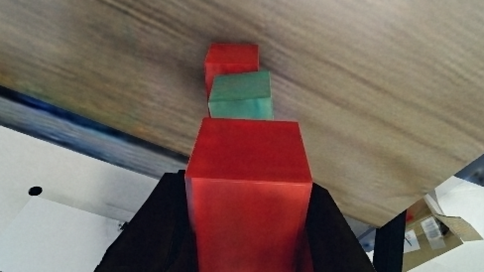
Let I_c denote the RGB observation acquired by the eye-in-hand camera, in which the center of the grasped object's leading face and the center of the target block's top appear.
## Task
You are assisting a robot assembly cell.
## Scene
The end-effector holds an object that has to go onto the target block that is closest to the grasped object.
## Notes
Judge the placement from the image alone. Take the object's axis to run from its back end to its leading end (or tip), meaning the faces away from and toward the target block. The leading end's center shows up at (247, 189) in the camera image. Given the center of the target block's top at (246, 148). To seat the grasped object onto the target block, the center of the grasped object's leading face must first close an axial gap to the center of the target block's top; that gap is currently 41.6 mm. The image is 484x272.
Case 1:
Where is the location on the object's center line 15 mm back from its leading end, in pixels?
(246, 220)
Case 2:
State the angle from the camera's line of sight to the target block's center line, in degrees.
41
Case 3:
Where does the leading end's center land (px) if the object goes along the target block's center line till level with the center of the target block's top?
(250, 124)
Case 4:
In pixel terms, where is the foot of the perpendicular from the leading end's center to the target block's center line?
(243, 214)
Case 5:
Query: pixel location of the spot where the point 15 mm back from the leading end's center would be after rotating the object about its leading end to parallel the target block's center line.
(246, 224)
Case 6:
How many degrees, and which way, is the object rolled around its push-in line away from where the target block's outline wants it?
9° clockwise.
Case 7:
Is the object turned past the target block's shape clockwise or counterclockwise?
clockwise
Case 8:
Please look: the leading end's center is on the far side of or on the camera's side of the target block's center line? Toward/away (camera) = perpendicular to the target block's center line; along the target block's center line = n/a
Camera's side
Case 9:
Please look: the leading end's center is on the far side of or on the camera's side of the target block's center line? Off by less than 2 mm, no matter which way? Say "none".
Camera's side
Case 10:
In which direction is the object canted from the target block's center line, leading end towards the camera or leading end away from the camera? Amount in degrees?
8 degrees away
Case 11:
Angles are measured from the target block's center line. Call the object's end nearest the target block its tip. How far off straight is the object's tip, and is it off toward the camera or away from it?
8°, away from the camera
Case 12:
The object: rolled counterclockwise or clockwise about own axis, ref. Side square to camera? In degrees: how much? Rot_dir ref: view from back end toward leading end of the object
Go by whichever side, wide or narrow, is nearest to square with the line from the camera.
0 degrees
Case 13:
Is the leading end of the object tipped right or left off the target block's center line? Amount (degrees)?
0 degrees
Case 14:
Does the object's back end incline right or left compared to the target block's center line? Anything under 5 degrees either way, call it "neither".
neither
